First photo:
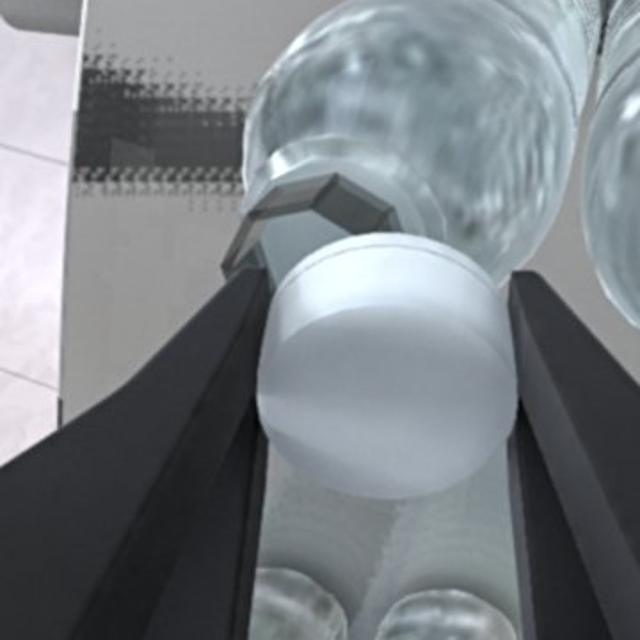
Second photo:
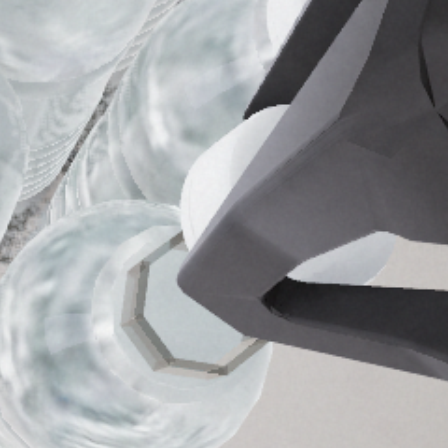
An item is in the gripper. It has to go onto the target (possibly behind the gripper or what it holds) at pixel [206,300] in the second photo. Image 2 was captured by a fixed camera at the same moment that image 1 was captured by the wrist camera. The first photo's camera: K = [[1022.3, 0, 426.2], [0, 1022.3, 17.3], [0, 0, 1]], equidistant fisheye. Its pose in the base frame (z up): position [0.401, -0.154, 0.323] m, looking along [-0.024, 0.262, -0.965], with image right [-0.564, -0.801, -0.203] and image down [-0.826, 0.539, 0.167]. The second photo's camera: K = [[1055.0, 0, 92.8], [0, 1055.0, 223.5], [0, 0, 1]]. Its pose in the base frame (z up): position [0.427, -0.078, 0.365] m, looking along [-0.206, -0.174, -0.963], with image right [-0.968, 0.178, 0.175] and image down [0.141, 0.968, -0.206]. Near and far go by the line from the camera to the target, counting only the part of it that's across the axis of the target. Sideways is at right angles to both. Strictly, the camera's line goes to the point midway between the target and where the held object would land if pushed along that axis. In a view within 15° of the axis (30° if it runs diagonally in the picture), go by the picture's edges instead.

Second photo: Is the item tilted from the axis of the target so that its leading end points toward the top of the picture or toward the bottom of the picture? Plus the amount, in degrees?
1° down
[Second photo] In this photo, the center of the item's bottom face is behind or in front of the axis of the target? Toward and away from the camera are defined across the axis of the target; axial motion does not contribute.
Behind
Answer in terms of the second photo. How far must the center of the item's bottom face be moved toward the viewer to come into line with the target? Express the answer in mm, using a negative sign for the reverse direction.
11.2
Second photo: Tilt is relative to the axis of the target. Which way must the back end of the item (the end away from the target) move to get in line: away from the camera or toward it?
Toward it
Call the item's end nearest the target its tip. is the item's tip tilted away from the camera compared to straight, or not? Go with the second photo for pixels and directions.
no
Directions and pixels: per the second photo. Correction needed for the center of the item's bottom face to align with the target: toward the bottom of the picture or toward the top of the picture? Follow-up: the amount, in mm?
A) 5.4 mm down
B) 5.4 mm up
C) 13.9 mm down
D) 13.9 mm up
A
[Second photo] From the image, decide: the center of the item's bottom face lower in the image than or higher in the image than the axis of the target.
Higher
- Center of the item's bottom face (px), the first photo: (388, 334)
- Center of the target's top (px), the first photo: (306, 284)
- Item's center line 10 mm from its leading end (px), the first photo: (387, 387)
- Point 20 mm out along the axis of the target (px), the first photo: (249, 358)
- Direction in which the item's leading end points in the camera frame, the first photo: [-0.02, -0.31, 0.95]
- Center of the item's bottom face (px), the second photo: (263, 227)
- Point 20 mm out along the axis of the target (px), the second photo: (248, 280)
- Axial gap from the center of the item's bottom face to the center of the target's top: 6.8 mm
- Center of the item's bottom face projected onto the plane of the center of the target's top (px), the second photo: (249, 236)
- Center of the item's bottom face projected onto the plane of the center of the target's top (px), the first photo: (401, 309)
